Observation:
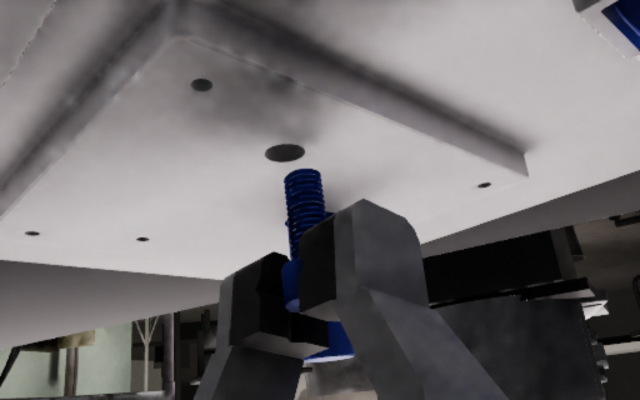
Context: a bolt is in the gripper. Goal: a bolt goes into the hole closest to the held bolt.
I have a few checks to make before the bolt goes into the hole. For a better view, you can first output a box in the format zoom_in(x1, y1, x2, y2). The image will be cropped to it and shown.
zoom_in(220, 90, 360, 230)
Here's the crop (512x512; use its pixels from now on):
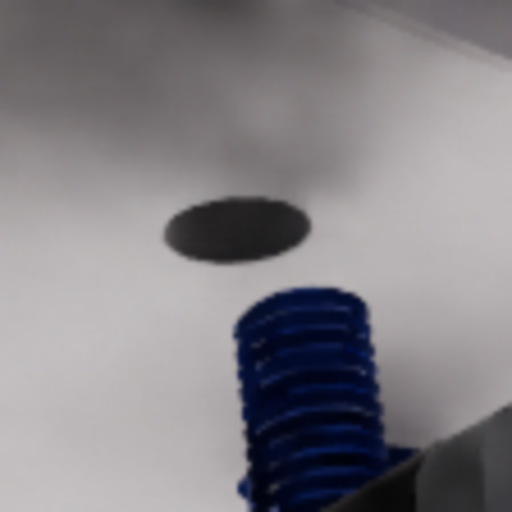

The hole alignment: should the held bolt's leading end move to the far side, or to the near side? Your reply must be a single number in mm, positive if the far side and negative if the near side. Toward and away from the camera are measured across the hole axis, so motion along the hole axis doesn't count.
1.9

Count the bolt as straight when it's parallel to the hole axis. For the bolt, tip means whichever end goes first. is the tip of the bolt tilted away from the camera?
yes

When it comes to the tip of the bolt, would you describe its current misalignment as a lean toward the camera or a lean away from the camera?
Away
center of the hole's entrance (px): (237, 233)
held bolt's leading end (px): (300, 317)
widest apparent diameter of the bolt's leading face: 137 px
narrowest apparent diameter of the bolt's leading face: 66 px
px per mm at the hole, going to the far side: 7.2
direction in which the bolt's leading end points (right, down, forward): [-0.12, -0.89, 0.44]
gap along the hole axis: 6.7 mm
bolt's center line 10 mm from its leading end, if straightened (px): (315, 477)
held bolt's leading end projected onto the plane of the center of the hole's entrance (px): (291, 215)
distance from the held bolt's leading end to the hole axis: 3.8 mm
